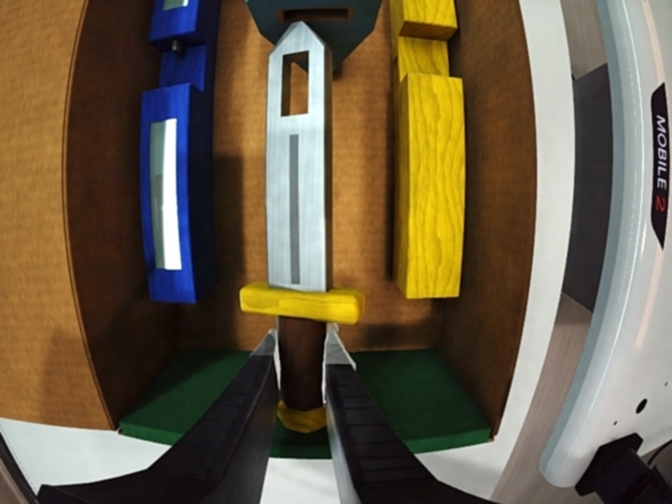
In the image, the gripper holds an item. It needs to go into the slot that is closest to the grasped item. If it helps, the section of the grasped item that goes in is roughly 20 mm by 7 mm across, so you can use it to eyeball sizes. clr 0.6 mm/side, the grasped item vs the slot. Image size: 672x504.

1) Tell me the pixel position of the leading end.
(300,25)
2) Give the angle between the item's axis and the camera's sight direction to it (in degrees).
59 deg
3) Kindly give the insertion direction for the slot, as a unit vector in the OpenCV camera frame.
[-0.01, -0.98, -0.17]
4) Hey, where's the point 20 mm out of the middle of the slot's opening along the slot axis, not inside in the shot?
(314,69)
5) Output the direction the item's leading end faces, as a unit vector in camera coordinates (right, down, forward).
[0.00, -0.99, -0.14]
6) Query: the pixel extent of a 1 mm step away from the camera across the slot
1.5
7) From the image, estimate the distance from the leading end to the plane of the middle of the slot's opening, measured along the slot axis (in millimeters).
0.9 mm
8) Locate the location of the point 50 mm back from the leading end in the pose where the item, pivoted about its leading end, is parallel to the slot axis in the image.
(300,169)
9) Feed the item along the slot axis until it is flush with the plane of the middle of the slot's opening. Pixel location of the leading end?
(300,22)
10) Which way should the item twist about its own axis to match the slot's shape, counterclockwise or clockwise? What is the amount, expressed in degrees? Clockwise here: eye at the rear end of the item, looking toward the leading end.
Clockwise, 17 deg
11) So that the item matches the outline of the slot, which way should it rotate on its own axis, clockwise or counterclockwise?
Clockwise
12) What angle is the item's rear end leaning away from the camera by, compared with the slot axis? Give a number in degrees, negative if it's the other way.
-2
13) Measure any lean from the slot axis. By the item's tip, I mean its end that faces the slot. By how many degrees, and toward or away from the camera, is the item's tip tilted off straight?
2 degrees, away from the camera.
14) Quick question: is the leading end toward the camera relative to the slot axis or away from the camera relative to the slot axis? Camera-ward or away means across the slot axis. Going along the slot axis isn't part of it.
Away
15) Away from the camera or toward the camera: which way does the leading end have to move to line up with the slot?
Toward
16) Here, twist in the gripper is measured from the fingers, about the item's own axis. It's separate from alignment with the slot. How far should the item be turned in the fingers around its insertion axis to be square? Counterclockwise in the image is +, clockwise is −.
-17°
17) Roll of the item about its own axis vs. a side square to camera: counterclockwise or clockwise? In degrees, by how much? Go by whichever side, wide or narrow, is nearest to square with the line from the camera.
Counterclockwise, 22 deg
